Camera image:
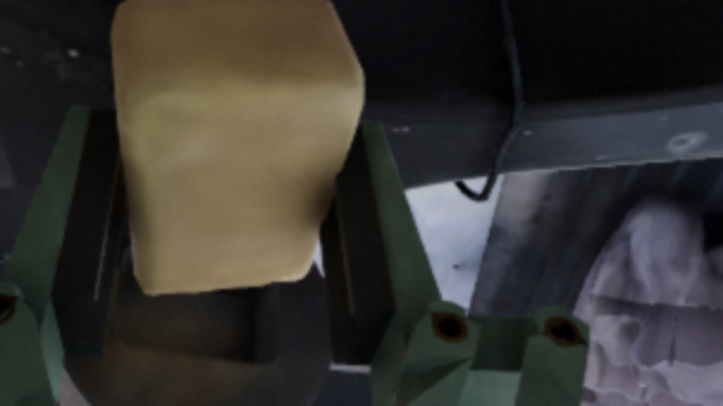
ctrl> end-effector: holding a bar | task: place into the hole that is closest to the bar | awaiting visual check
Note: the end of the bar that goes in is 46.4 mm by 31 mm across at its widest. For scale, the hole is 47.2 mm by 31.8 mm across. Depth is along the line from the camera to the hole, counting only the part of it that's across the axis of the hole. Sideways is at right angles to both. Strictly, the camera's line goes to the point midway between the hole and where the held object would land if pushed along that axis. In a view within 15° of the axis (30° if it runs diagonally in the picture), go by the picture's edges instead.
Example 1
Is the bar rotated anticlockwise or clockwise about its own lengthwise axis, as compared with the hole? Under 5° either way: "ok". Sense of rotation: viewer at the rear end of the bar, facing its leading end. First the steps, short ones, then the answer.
Across its leading end, its midline runs from x=139, y=255 to x=293, y=240
Matched to the hole, that would run from x=139, y=243 to x=295, y=252
So it's rolled about 11° anticlockwise
Answer: anticlockwise
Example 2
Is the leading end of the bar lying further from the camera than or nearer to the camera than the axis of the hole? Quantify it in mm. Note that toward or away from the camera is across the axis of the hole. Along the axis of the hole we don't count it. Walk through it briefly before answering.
Leading end at x=217, y=247, hole at x=200, y=302
Gap along the axis ≈ 15.3 mm
Pushed straight in, it lands at x=204, y=273
Its miss has a component of 27.0 px further from the camera
Scale that way ≈ 3.05 px/mm
Offset = 27.0 / 3.05 = 8.9 mm
Answer: further, 8.9 mm
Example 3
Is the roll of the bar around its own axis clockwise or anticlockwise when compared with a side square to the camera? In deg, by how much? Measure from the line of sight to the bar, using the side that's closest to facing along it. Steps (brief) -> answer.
Across its leading end, its midline runs from x=139, y=255 to x=293, y=240
Square to the camera, that would run from x=140, y=239 to x=295, y=256
So it's rolled about 14° anticlockwise
Answer: anticlockwise, 14°
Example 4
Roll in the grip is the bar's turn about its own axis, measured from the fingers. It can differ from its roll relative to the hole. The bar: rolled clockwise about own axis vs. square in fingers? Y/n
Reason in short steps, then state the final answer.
Across its leading end, its midline runs from x=139, y=255 to x=293, y=240
Square in the fingers, that would run from x=139, y=244 to x=295, y=251
So it's rolled about 10° anticlockwise
Answer: no
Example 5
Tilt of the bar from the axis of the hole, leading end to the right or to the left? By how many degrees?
right, 12°
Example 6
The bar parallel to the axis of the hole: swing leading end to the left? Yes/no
yes
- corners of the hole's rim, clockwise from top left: x=124, y=240, x=278, y=267, x=280, y=367, x=109, y=344
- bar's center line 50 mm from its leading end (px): x=232, y=118
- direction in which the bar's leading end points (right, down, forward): [-0.09, 0.61, 0.79]
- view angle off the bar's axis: 34°
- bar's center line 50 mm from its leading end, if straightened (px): x=279, y=133
